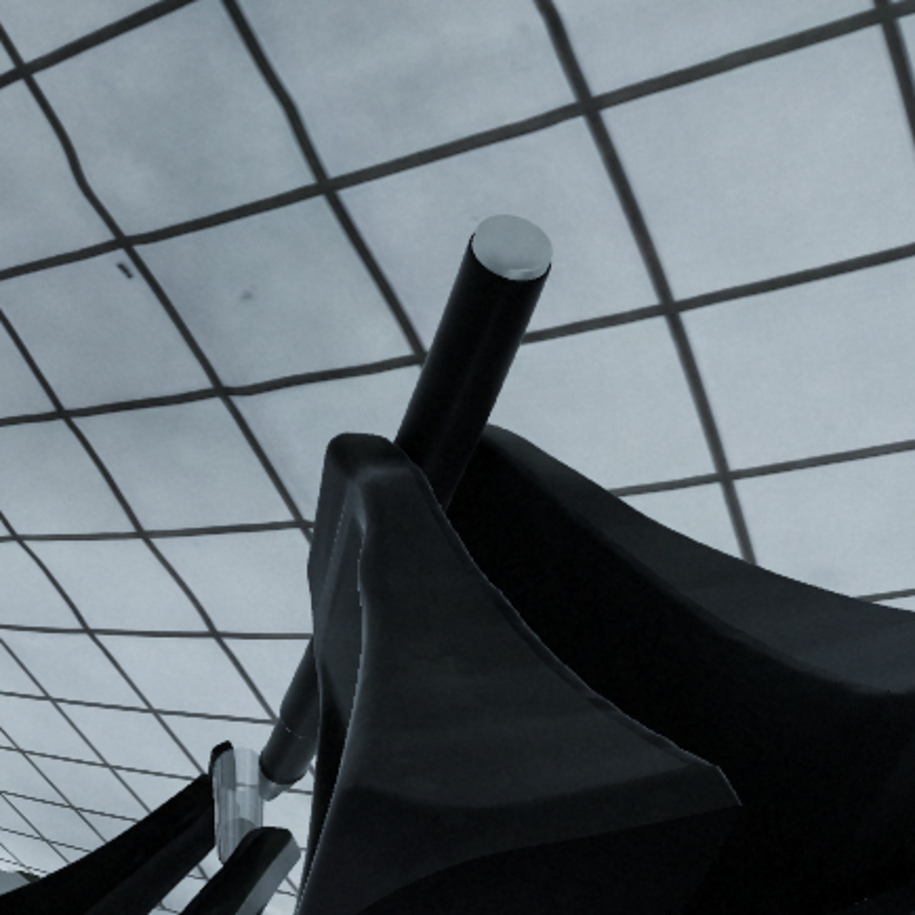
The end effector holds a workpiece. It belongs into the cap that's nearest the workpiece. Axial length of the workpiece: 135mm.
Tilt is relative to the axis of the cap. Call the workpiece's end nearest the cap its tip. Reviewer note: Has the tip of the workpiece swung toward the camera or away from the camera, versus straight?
The tip has swung 5° away from the camera.

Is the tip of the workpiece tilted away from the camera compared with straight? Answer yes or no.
yes

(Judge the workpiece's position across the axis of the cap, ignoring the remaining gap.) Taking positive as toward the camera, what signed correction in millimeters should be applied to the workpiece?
-6 mm

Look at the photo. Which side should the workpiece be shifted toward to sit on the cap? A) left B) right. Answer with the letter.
A

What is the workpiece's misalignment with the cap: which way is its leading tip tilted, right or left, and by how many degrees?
Left, 9 degrees

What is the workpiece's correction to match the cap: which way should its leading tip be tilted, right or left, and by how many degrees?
Right, 9 degrees

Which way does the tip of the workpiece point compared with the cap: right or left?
Left
